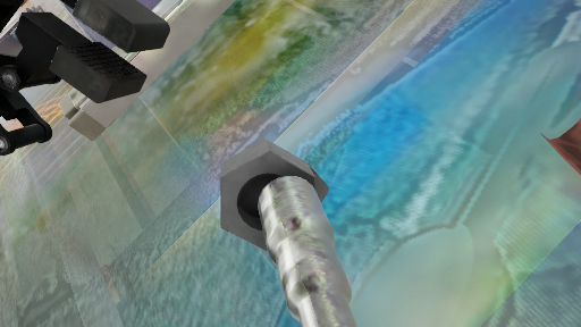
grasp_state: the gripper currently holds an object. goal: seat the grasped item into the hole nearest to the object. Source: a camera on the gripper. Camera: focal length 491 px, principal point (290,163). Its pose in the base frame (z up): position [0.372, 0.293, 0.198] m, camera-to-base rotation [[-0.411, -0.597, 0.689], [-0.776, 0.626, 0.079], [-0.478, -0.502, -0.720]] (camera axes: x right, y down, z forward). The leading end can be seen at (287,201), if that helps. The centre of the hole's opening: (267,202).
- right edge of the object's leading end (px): (316,192)
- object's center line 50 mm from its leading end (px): (314,284)
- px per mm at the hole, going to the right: 2.5
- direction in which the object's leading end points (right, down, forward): [-0.17, -0.45, 0.88]
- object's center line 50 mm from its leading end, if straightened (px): (308,261)
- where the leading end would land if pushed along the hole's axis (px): (285,196)

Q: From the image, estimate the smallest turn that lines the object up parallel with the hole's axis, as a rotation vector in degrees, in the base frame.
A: [2, 9, 4]

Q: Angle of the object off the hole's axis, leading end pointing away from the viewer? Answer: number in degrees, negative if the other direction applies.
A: -10

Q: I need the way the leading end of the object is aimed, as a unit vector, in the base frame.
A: [0.94, -0.07, -0.32]

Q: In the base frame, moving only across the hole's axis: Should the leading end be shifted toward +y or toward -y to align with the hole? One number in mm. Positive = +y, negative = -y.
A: 7.1

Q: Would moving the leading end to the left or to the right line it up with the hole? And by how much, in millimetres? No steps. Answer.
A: left, 7.6 mm

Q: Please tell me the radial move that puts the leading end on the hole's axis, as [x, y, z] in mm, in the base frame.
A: [1.3, 7.1, 2.5]
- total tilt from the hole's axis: 10°
